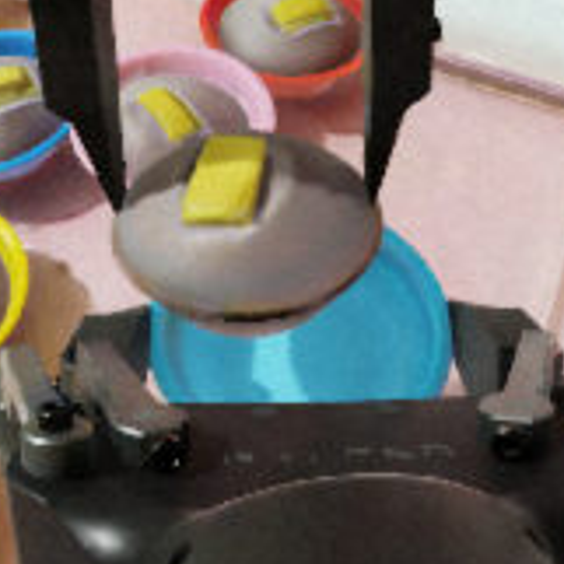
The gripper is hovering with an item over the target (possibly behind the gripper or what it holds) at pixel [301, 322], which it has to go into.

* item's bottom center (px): (252,276)
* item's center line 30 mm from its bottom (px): (244,179)
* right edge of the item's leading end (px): (340,275)
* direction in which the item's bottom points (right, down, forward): [0.02, 0.83, 0.55]
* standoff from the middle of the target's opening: 9 mm
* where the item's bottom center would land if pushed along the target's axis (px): (252,296)
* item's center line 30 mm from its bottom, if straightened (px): (252,200)

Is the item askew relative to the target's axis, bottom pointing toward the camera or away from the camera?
toward

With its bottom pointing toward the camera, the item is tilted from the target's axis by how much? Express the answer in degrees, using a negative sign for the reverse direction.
12

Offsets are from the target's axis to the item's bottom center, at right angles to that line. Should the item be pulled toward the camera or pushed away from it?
pulled

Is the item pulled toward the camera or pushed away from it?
pushed
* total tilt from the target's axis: 13°
